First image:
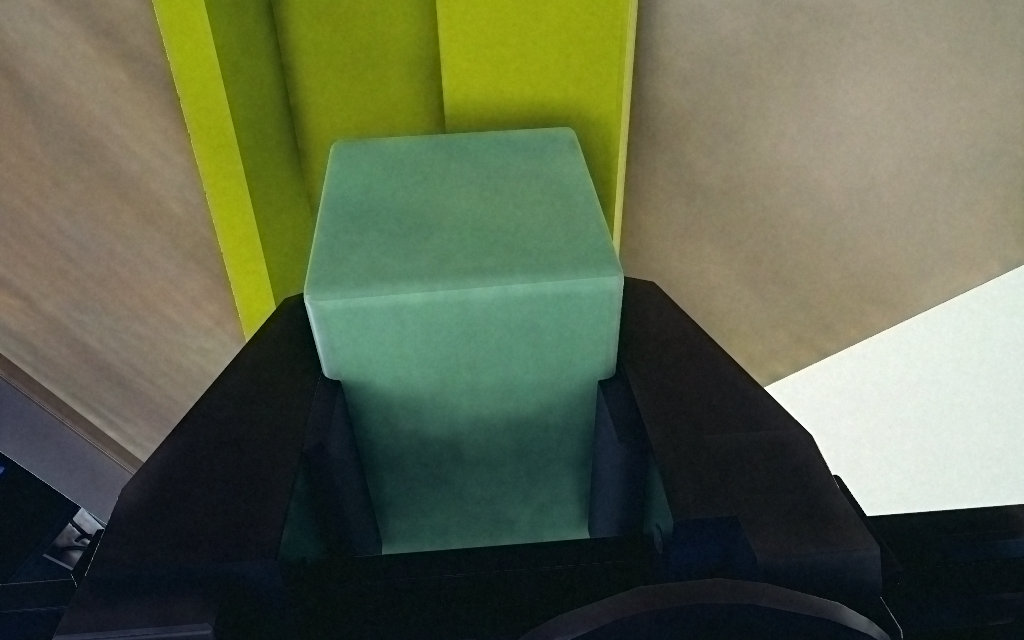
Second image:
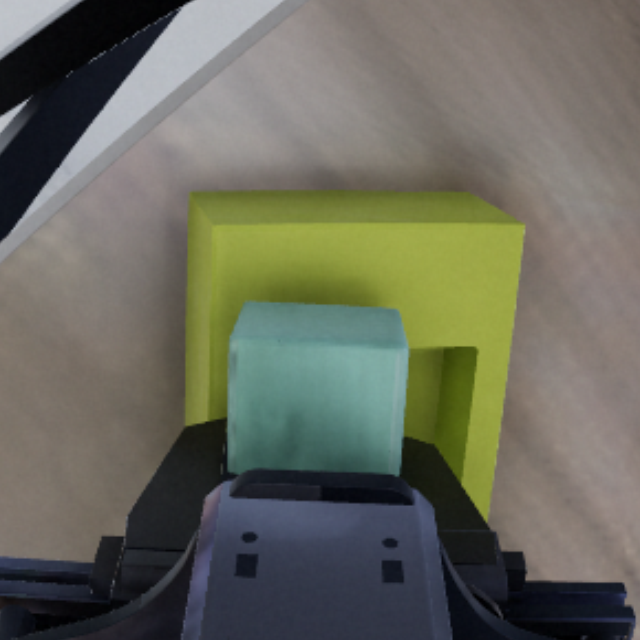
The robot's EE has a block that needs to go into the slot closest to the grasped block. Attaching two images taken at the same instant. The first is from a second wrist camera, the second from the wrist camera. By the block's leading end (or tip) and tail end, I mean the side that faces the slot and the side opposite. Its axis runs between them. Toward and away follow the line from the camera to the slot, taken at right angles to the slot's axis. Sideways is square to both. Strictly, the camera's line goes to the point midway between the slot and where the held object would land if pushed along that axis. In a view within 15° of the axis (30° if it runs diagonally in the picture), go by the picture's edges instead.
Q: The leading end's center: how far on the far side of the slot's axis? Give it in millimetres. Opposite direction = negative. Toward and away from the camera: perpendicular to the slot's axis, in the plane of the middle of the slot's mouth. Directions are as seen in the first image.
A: 1

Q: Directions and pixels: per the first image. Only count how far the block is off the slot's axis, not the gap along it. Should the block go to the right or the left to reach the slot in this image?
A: The left

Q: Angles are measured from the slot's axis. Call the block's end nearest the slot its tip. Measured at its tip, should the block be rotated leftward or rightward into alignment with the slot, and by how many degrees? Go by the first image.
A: Rightward, 16°

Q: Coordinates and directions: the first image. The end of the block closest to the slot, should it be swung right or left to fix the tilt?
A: It should be swung right.
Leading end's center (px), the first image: [469, 328]
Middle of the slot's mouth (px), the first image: [349, 203]
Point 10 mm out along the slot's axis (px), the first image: [322, 234]
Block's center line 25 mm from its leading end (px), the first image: [477, 467]
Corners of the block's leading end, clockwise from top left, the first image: [327, 136], [577, 121], [564, 456], [395, 470]
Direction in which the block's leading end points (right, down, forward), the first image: [-0.08, -0.65, 0.76]
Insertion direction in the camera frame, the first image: [0.19, -0.56, 0.81]
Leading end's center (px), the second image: [314, 459]
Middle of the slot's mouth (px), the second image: [391, 491]
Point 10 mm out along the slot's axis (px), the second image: [406, 514]
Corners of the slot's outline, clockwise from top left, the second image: [327, 350], [478, 345], [445, 610], [310, 626]
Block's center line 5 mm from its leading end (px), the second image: [314, 468]
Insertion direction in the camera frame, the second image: [-0.27, -0.39, 0.88]
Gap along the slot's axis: 10 mm
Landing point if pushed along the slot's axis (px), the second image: [302, 438]
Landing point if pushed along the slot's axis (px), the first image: [484, 292]
